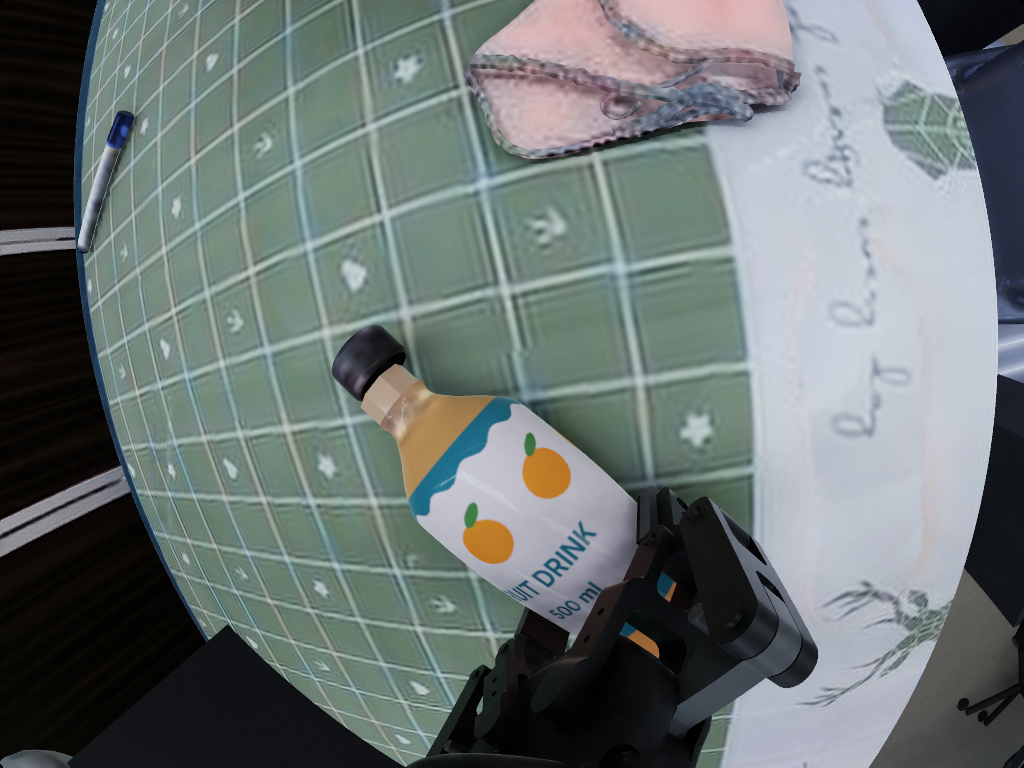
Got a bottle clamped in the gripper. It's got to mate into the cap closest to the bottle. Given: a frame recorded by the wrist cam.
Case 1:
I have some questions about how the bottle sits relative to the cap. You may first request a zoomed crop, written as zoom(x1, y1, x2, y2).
zoom(320, 290, 530, 500)
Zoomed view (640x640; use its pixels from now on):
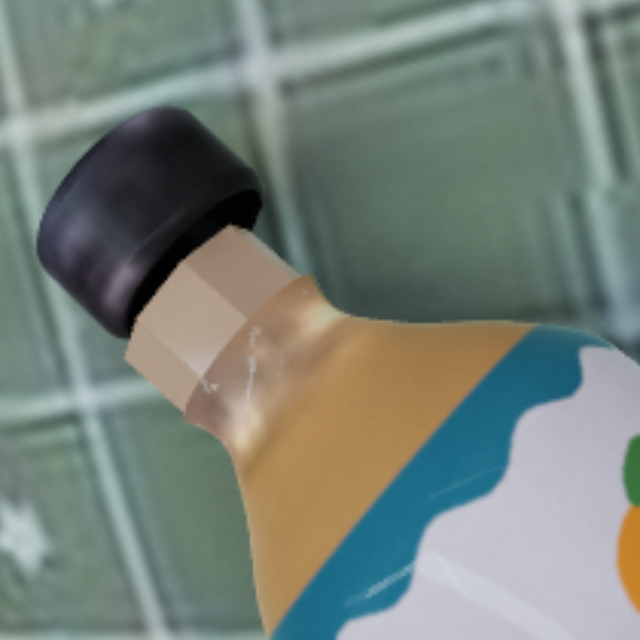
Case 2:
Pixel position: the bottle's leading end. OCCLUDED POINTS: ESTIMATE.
(186,293)
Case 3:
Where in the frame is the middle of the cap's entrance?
(194,262)
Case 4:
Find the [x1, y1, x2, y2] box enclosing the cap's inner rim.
[125, 188, 260, 335]
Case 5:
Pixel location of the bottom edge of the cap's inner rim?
(130,334)
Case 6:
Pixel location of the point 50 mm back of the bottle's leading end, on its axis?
(467,538)
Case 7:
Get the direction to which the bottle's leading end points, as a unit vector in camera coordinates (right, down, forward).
[-0.77, -0.64, 0.05]
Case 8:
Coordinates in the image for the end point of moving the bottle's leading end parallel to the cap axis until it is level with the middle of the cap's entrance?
(176,283)
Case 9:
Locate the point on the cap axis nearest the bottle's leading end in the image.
(205,272)
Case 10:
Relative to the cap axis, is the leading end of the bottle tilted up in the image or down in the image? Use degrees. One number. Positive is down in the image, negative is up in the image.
1
